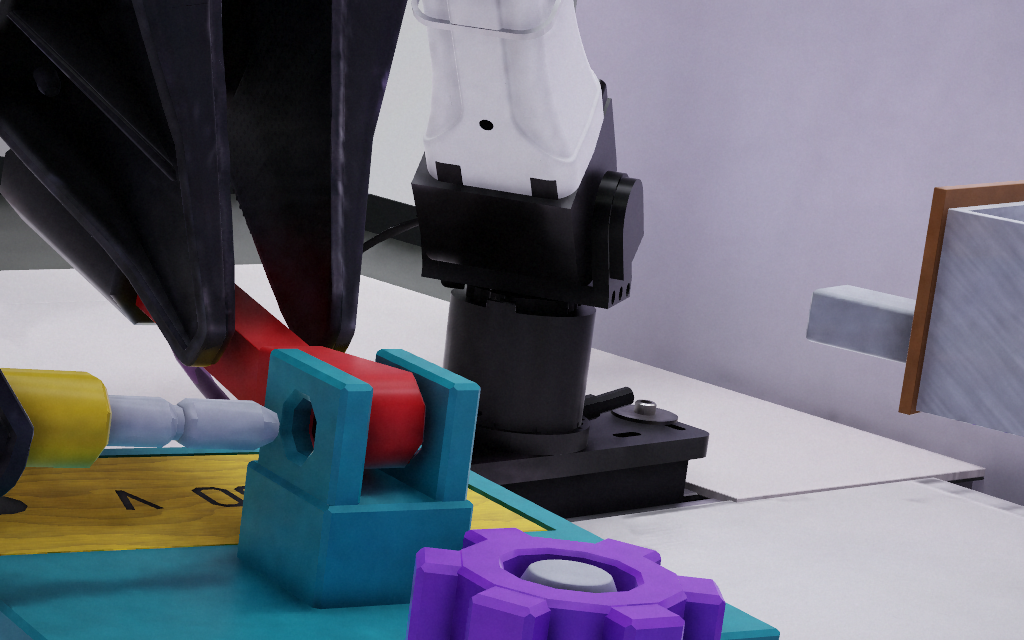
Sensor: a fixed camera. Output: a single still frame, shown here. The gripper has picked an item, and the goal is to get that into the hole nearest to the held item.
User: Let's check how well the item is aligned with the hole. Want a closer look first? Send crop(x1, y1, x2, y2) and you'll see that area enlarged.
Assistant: crop(90, 300, 350, 560)
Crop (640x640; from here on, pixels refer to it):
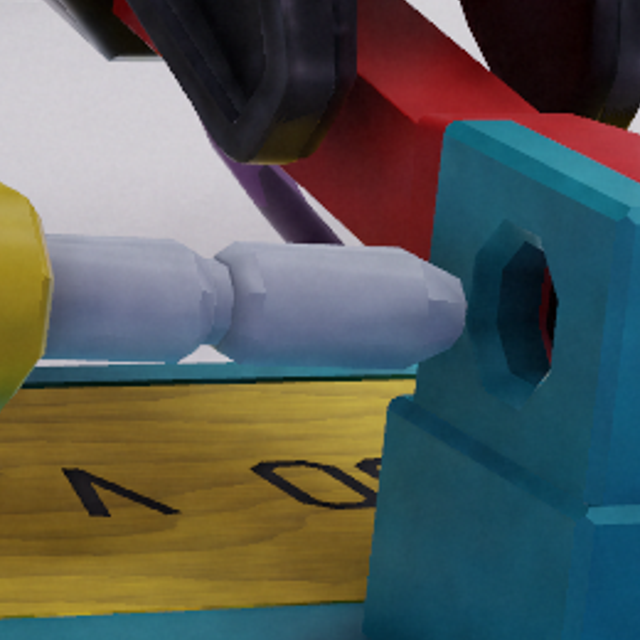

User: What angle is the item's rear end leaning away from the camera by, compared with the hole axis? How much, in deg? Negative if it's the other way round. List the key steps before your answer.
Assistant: Leading end at (451, 310)
30 mm back along its center line: (58, 296)
If it were straight, that would be at (55, 317)
The difference has a component of 2.5 px toward the camera
At about 5.91 px/mm, that's 2.5 / 5.91 = 0.4 mm
Its rear end leans asin(0.4 / 30) = 1° that way, so its leading end points away from the camera
Final answer: -1

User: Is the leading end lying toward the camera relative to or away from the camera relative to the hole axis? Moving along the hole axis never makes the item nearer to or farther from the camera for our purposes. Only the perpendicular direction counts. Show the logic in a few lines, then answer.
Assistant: Leading end at (451, 310), hole at (514, 314)
Gap along the axis ≈ 3.5 mm
Pushed straight in, it lands at (495, 309)
Its miss has a component of 18.7 px away from the camera
Scale that way ≈ 6.55 px/mm
Offset = 18.7 / 6.55 = 2.9 mm
Final answer: Away

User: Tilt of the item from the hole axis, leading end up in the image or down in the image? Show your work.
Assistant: Leading end at (451, 310)
30 mm back along its center line: (58, 296)
If it were straight, that would be at (55, 317)
The difference has a component of 20.2 px up in the image
At about 14.75 px/mm, that's 20.2 / 14.75 = 1.4 mm
Its rear end leans asin(1.4 / 30) = 3° that way, so its leading end points down in the image
Final answer: Down

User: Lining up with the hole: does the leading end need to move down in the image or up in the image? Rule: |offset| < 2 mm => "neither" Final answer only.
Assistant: neither
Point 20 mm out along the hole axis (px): (255, 318)
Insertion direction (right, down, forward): [0.84, 0.01, 0.54]
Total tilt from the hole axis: 3 degrees
